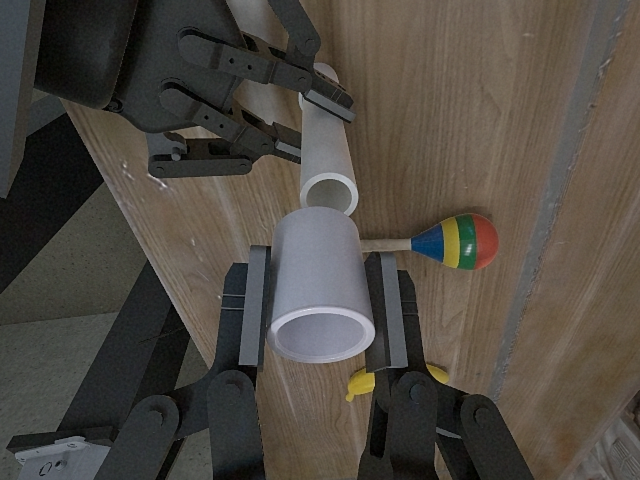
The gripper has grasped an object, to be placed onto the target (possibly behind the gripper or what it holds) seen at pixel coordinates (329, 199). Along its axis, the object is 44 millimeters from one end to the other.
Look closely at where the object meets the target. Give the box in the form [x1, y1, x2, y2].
[210, 110, 450, 350]
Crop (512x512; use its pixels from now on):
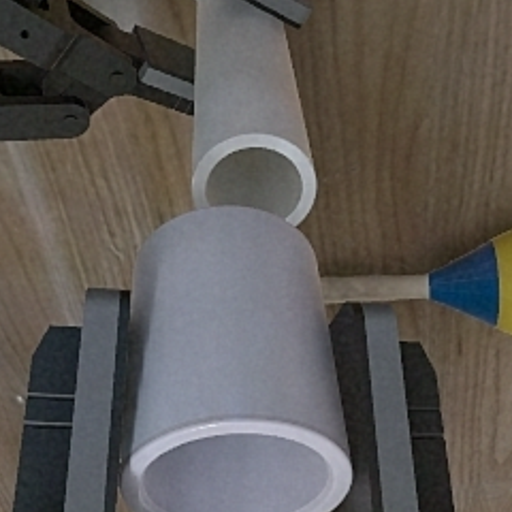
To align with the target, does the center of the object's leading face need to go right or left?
Right
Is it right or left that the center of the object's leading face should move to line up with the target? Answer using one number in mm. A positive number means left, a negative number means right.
-6.9
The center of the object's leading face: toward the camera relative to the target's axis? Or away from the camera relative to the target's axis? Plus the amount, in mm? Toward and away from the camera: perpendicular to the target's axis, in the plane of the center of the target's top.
Away, 0.4 mm
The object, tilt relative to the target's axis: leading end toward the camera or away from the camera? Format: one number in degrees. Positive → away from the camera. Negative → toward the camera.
-7.7
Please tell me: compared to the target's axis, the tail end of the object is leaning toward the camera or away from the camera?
Away
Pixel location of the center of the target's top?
(254, 190)
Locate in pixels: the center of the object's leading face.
(225, 274)
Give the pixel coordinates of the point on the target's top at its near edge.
(251, 133)
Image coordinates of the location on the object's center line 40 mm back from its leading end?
(235, 465)
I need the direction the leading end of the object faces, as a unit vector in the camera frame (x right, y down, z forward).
[-0.05, -0.71, 0.70]
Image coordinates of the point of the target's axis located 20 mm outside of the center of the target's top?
(259, 244)
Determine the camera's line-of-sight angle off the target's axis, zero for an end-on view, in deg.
31.5 degrees
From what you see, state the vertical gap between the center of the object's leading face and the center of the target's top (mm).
28.0 mm
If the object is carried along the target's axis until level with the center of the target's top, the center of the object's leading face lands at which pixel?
(222, 194)
